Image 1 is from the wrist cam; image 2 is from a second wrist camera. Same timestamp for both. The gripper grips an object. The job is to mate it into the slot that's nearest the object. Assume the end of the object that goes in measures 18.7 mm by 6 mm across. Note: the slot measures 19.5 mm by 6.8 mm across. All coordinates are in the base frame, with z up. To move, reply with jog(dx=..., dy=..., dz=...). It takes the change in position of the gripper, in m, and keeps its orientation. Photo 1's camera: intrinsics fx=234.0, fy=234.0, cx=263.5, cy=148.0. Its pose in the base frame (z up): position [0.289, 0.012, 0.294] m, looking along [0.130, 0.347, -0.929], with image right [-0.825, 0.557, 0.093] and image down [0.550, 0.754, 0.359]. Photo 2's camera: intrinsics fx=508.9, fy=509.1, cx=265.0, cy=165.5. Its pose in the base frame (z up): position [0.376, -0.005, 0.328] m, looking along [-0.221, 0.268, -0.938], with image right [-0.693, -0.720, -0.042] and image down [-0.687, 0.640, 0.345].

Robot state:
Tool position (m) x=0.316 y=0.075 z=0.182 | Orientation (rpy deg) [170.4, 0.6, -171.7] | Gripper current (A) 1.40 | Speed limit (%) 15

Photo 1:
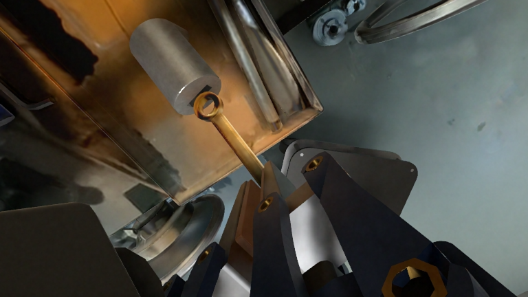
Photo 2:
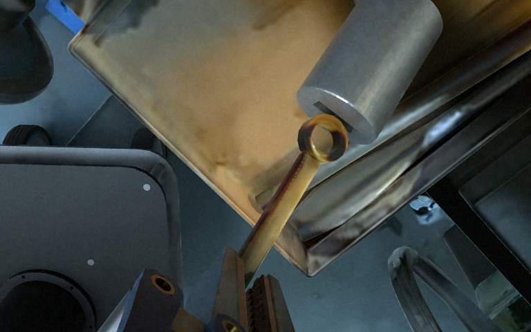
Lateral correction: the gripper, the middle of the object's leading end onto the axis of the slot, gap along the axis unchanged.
jog(dx=0.000, dy=0.000, dz=0.000)

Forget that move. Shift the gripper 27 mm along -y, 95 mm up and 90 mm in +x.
jog(dx=0.090, dy=-0.027, dz=0.095)

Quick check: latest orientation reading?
[170.4, 0.6, -171.7]
